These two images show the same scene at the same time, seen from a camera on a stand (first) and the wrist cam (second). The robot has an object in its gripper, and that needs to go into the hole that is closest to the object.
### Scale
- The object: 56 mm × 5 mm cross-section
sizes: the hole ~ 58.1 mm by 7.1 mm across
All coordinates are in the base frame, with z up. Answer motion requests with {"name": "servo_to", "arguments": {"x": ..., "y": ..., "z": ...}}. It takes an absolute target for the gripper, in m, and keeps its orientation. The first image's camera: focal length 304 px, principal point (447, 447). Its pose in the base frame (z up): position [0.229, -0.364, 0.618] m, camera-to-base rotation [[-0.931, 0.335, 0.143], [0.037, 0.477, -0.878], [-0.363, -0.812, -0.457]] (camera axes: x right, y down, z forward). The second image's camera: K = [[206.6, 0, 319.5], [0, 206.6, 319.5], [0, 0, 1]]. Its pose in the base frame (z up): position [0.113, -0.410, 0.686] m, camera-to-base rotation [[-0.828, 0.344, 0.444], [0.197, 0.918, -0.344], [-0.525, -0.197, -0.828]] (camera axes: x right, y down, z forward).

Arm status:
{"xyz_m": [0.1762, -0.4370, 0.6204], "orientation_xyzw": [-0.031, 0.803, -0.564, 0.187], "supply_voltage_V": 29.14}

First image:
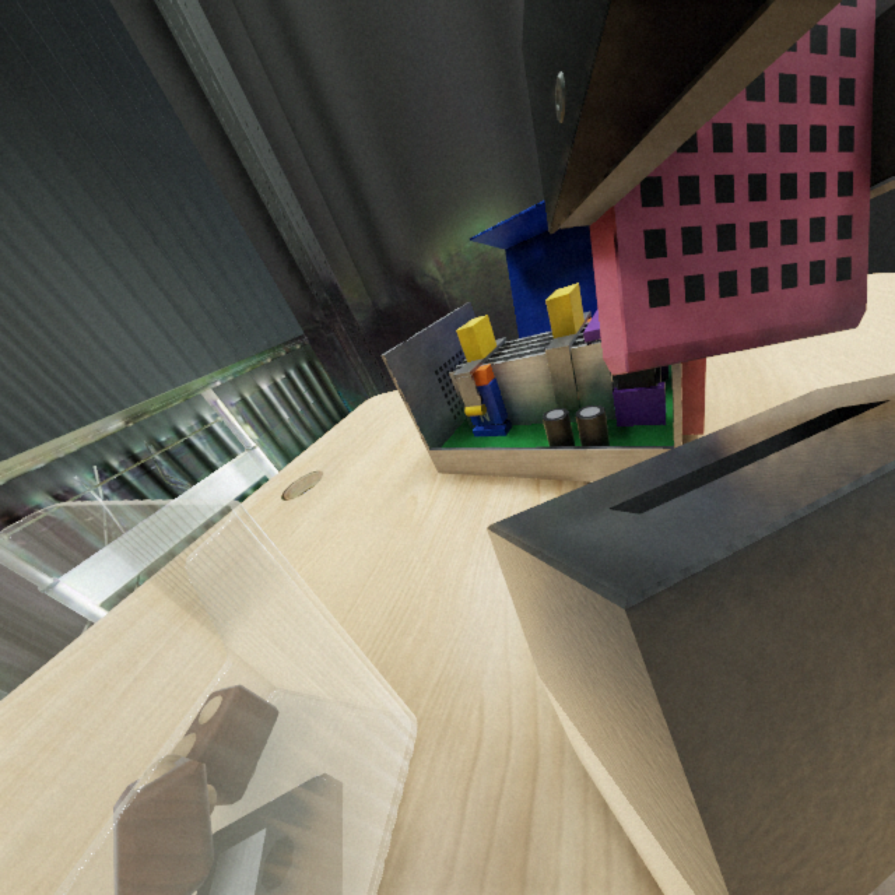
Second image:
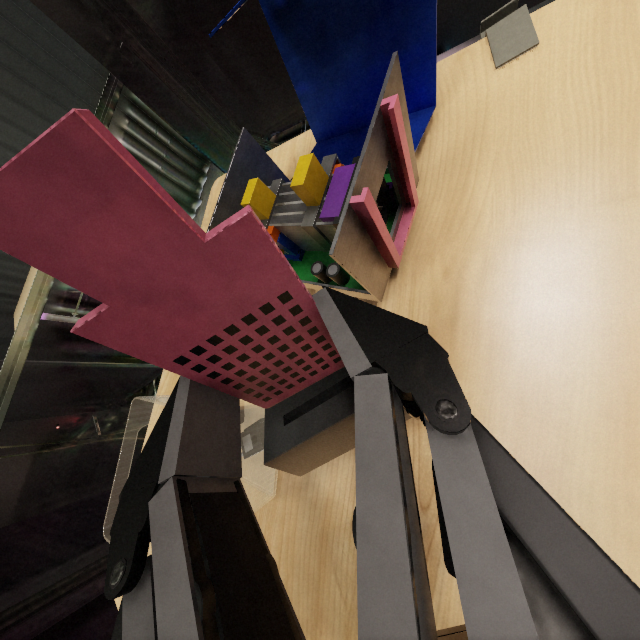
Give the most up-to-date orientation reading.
[-0.031, 0.803, -0.564, 0.187]
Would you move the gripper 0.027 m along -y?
{"name": "servo_to", "arguments": {"x": 0.1762, "y": -0.4640, "z": 0.6204}}
